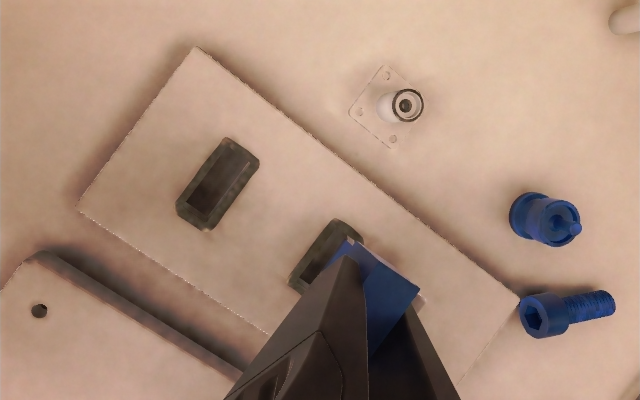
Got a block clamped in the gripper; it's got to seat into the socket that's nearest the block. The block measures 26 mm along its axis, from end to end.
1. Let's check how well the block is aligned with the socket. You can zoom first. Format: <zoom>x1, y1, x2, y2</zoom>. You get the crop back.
<zoom>230, 200, 400, 370</zoom>
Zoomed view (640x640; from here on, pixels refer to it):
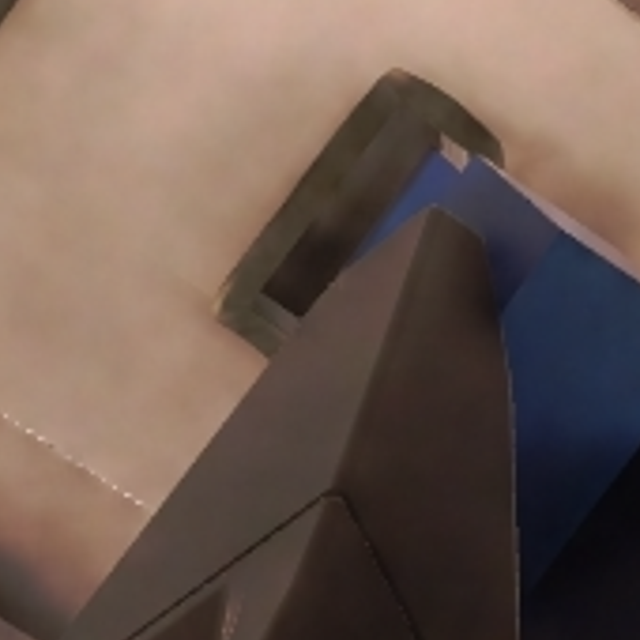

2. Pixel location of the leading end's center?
[405, 282]

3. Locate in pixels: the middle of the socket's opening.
[376, 242]

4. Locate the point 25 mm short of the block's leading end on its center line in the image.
[529, 430]

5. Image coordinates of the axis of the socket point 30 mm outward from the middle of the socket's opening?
[480, 378]

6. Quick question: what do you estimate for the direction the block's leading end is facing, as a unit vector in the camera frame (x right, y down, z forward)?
[-0.24, -0.19, 0.95]

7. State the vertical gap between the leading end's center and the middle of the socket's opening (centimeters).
0.8 cm

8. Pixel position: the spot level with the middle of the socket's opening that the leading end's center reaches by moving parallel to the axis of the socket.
[381, 250]

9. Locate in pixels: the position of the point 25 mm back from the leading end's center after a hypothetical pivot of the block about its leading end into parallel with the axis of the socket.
[501, 407]

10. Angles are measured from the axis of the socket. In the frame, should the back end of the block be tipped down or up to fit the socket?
up

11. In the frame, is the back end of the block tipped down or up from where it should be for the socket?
down

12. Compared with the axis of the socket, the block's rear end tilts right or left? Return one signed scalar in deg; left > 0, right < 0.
-4

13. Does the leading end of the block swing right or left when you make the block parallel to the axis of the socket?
right

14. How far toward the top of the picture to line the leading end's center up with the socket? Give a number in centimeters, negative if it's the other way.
+0.1

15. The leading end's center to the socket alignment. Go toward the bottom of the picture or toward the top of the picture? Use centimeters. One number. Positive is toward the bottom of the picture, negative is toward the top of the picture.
-0.1
